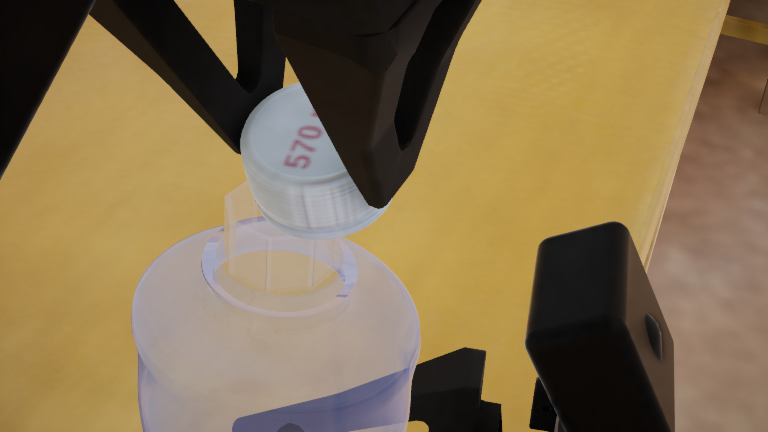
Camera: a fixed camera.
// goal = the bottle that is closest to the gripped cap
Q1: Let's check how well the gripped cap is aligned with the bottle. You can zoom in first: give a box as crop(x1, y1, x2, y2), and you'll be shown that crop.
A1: crop(200, 100, 530, 430)
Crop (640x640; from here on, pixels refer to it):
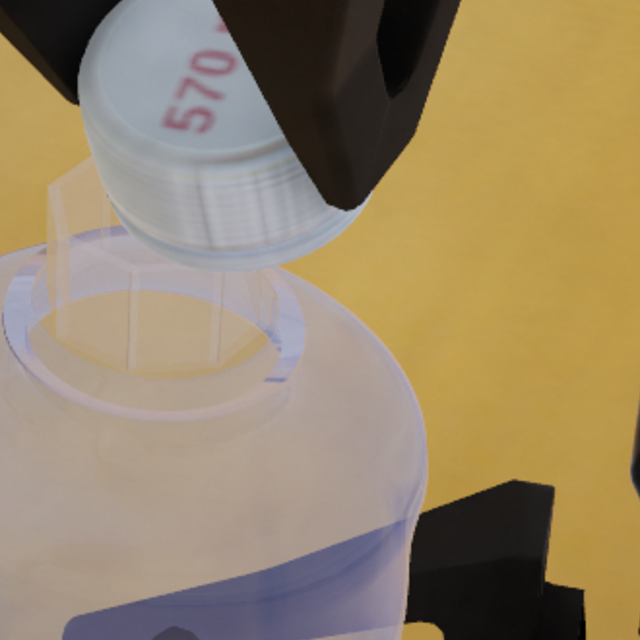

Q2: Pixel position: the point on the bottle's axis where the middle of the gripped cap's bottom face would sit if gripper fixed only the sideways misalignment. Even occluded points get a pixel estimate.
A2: (164, 152)

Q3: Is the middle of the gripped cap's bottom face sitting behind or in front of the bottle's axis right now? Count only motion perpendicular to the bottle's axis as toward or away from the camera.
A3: In front

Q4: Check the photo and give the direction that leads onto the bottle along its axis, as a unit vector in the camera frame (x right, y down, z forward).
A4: [-0.08, 0.81, 0.58]

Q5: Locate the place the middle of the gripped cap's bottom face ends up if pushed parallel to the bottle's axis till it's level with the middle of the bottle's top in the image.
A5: (240, 219)

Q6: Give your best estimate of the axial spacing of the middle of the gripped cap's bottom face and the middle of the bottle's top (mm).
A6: 7.4 mm

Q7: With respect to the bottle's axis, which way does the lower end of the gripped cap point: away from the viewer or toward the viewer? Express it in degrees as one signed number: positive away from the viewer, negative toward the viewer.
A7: 15

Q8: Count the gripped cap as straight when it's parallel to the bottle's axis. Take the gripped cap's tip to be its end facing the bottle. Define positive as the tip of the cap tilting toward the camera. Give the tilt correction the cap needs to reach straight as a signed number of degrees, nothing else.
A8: 15

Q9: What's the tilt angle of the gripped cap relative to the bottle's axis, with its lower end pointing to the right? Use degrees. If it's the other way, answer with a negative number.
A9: 10

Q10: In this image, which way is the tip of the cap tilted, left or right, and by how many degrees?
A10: Right, 10 degrees

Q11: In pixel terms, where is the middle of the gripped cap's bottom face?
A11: (244, 166)

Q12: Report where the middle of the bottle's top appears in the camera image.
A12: (161, 204)
